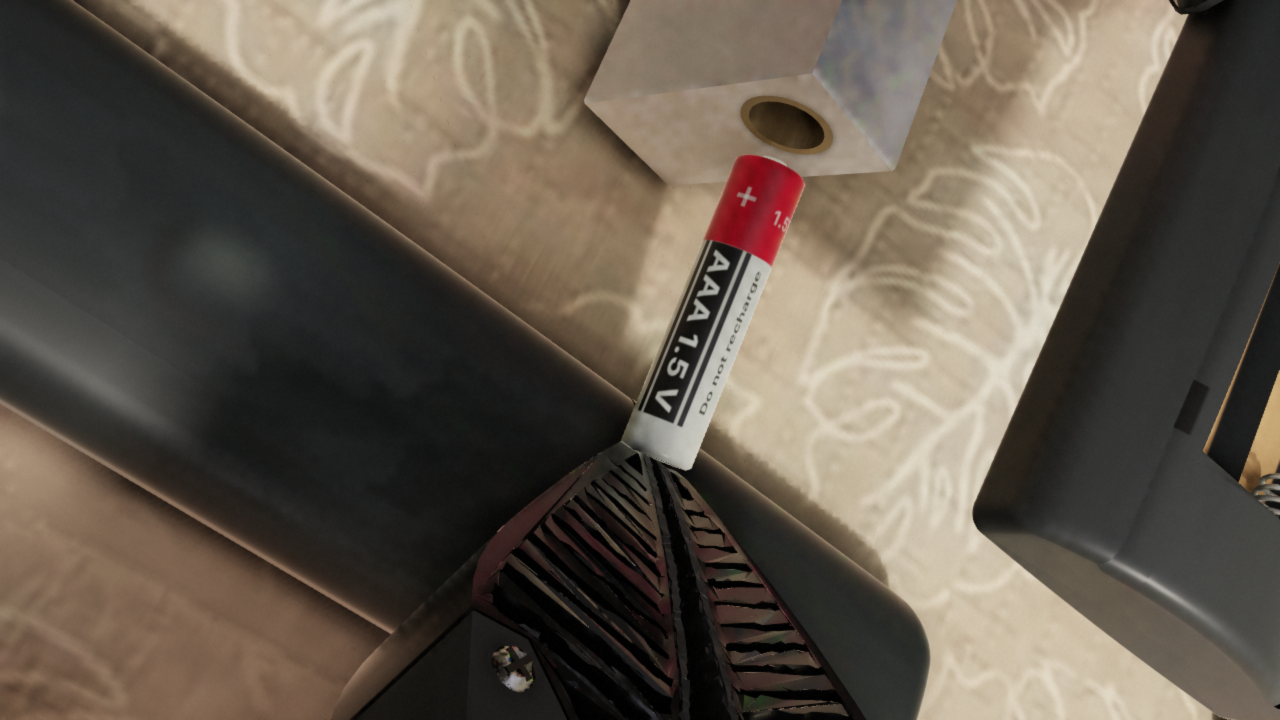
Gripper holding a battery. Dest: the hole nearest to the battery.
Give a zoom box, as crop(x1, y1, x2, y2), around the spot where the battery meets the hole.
crop(510, 0, 1000, 490)
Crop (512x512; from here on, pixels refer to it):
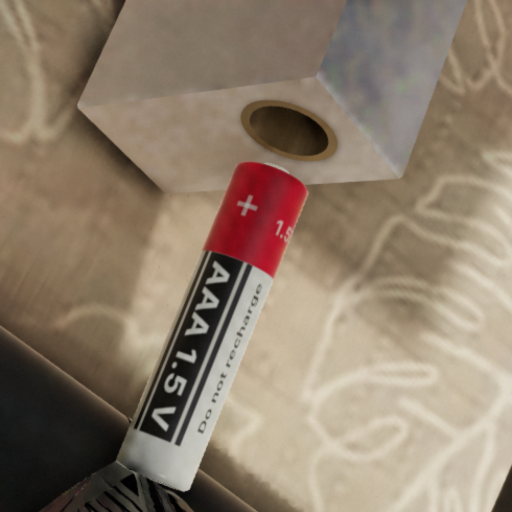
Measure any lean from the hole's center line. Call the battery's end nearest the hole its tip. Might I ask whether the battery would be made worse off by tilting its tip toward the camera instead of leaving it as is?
Yes
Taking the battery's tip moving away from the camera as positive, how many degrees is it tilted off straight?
-14°
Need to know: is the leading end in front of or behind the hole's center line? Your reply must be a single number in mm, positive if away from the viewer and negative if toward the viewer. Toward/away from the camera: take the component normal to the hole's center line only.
-3.8
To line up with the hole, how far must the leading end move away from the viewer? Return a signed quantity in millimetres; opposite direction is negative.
3.8
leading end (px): (276, 168)
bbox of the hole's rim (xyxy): [249, 106, 328, 155]
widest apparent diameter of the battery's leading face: 76 px
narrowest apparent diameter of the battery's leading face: 20 px
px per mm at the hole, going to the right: 7.3
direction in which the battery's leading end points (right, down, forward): [0.38, -0.92, 0.08]
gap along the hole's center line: 8.1 mm
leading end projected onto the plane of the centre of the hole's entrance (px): (296, 118)
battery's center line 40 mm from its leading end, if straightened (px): (168, 437)
